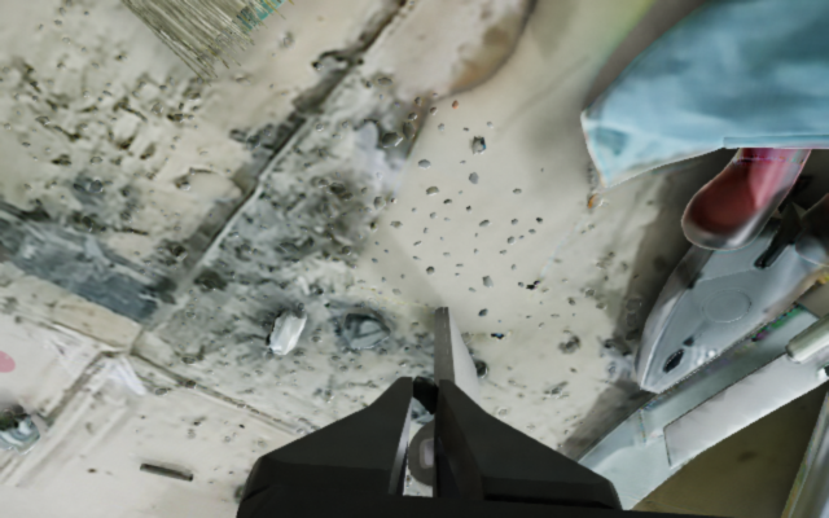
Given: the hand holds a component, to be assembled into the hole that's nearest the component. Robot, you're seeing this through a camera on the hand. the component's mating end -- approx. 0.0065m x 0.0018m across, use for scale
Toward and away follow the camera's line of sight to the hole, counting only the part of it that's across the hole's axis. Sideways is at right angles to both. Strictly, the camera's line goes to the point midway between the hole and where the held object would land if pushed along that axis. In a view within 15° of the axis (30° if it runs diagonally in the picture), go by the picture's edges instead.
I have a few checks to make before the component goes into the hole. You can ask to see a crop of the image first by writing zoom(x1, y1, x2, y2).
zoom(400, 340, 530, 470)
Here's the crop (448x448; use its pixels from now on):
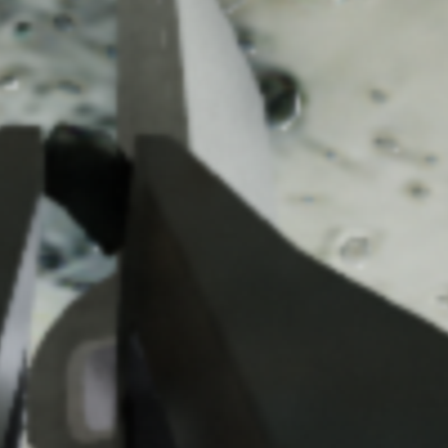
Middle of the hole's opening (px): (161, 375)
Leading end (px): (122, 248)
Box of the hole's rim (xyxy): [82, 318, 242, 433]
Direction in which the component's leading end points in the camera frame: [0.37, 0.73, 0.58]
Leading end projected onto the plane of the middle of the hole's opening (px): (183, 364)

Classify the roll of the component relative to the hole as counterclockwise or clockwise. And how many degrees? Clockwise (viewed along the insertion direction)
Clockwise, 3°

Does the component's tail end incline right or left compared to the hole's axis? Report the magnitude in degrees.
Left, 1°
